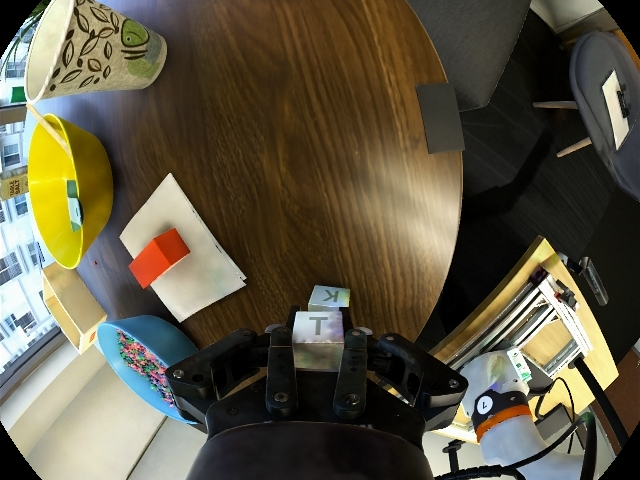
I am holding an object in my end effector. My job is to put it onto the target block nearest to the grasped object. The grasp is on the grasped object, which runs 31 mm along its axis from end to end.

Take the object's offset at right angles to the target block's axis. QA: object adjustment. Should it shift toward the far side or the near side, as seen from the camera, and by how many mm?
Far side, 9 mm

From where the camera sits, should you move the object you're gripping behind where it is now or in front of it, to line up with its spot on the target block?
Behind

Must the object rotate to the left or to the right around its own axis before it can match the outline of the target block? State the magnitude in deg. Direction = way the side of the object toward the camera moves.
3° right

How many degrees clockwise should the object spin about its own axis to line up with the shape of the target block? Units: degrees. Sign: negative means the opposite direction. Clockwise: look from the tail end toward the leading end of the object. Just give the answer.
3

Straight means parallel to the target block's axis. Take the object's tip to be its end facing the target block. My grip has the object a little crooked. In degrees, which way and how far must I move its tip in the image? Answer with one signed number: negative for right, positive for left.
-8°

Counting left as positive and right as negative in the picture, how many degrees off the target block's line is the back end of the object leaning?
-8°

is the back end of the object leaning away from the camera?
no

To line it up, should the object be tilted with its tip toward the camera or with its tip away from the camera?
Tilt it 3° with its tip toward the camera.
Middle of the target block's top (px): (326, 321)
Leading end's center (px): (319, 328)
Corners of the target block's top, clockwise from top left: (307, 303), (348, 308), (344, 338), (307, 333)
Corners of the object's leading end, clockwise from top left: (296, 310), (341, 310), (340, 344), (298, 344)
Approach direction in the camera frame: [0.17, -0.35, 0.92]
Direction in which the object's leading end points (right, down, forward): [0.03, -0.33, 0.95]
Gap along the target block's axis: 20 mm
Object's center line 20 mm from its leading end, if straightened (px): (313, 349)
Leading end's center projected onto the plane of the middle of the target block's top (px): (323, 311)
